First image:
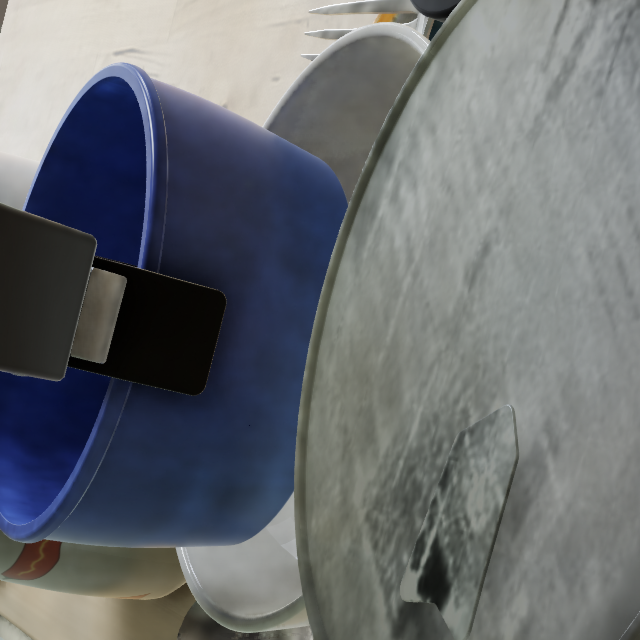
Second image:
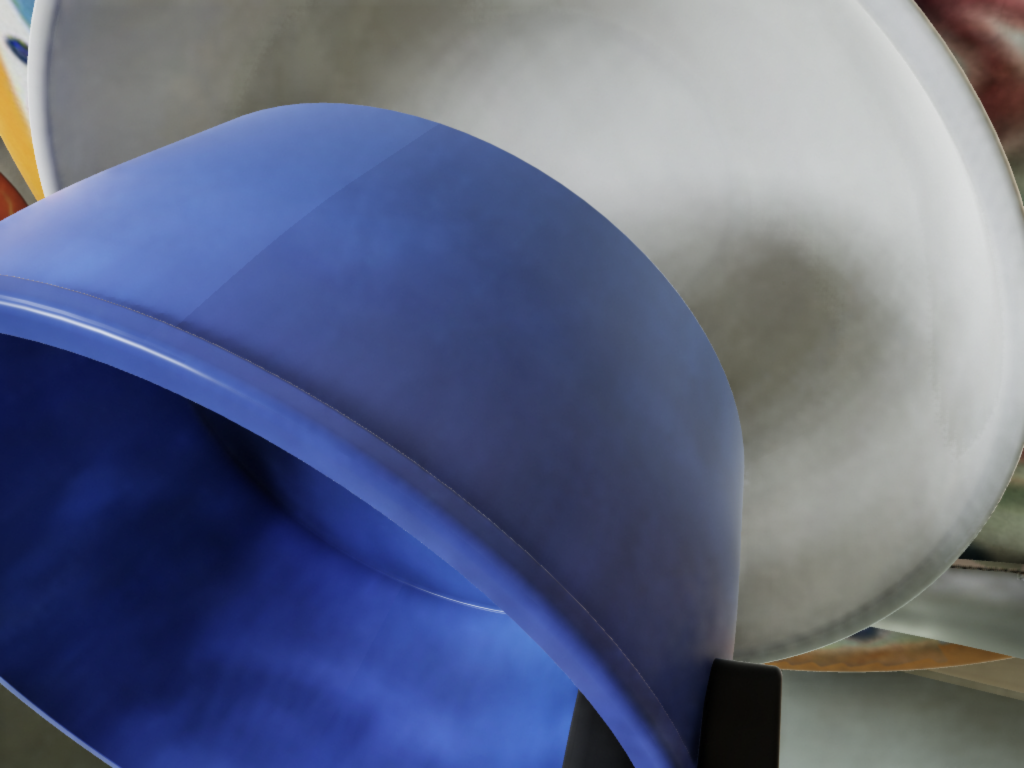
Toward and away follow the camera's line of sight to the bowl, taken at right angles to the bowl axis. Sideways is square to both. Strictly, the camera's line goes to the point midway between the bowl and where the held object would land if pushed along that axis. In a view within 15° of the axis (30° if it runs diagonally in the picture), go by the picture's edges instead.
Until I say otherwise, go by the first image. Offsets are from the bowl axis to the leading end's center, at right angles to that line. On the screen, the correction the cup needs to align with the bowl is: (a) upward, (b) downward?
(a) upward

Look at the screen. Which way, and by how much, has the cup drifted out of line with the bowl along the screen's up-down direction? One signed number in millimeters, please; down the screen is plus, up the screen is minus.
+9 mm

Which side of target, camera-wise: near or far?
Far.

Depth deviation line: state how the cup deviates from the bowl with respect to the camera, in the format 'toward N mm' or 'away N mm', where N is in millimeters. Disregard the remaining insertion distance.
away 6 mm

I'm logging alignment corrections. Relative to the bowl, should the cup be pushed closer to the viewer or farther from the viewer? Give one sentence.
It should be pushed closer to the viewer.
